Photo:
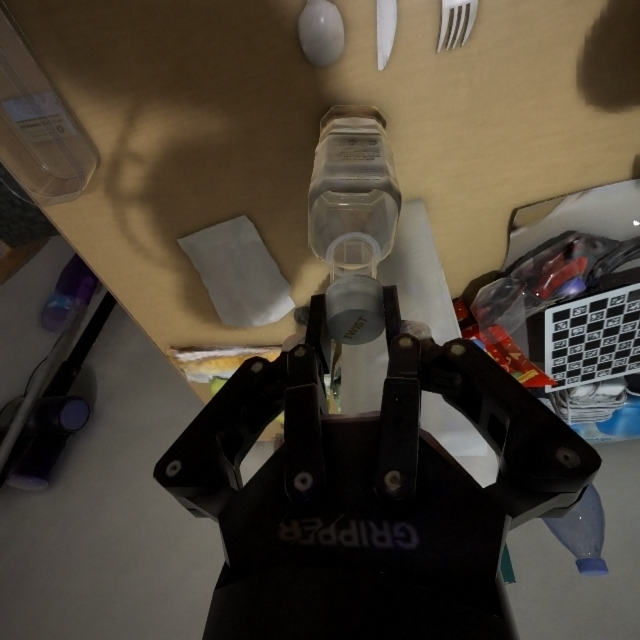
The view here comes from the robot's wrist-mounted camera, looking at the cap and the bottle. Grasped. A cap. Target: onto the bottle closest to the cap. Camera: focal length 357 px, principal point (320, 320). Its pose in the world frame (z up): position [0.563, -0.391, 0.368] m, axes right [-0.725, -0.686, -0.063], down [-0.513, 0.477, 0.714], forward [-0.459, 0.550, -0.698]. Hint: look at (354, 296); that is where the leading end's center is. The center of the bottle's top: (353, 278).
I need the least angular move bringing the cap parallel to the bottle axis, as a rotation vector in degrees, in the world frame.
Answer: [2, 4, 0]

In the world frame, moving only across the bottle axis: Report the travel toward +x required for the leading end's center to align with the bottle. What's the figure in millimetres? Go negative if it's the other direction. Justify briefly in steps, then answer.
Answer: Move to the right ≈ -0.5 mm, along [-0.68, -0.74, 0.00]
Move away from the viewer ≈ -2.4 mm, along [-0.74, 0.68, 0.00]
x: -0.5 × -0.68 + -2.4 × -0.74 = 2.1 mm
So: 2.1

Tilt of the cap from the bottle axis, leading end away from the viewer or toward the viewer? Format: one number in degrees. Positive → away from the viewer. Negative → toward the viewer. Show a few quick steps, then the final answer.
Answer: If it were straight, the cap would be seen about 42° from end-on
It's seen about 46° from end-on
Its back end leans 46 - 42 = 4° away from the viewer, so its leading end points toward the viewer
So: -4

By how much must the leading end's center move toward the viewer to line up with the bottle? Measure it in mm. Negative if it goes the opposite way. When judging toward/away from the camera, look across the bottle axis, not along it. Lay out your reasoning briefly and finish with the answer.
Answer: Leading end at (354, 296), bottle at (353, 278)
Gap along the axis ≈ 11.6 mm
Pushed straight on, it lands at (354, 282)
Its miss has a component of 3.3 px away from the viewer
Scale that way ≈ 1.42 px/mm
Offset = 3.3 / 1.42 = 2.3 mm
So: 2.3

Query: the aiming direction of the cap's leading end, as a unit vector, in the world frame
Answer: [0.08, -0.04, -1.00]

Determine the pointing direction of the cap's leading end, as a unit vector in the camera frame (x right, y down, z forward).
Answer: [0.03, -0.77, 0.64]

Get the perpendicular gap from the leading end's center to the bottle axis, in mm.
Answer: 2.4 mm

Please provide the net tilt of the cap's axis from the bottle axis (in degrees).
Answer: 5°
